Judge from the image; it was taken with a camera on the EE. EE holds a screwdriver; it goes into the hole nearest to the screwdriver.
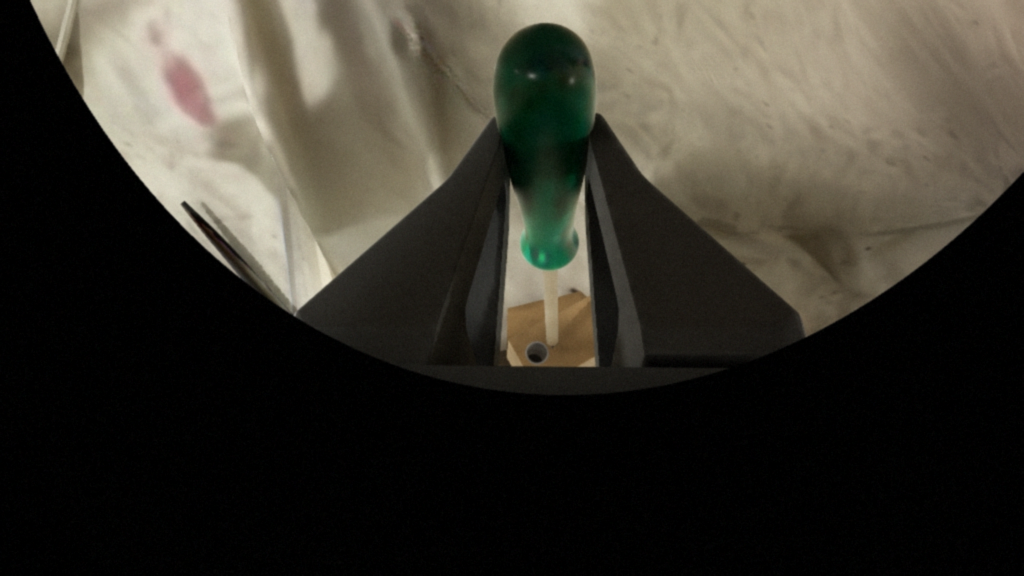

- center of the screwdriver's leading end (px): (552, 346)
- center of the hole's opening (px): (536, 352)
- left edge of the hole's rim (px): (526, 352)
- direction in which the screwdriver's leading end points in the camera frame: [0.07, 0.47, 0.88]
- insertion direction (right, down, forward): [-0.03, 0.32, 0.95]
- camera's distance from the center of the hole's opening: 23.7 cm
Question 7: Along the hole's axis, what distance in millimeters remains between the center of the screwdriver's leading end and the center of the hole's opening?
Can't tell exactly when looking along the axis: roughly 0 to 15 mm. A look from the side would settle it.
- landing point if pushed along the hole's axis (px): (552, 347)
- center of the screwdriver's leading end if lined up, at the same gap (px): (537, 351)
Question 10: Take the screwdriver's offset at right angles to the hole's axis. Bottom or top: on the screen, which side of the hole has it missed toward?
top
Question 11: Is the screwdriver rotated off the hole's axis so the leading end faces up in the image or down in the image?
down
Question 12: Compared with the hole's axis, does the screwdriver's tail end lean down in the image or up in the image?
up
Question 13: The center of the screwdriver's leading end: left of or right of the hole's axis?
right
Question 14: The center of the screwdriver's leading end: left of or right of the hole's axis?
right
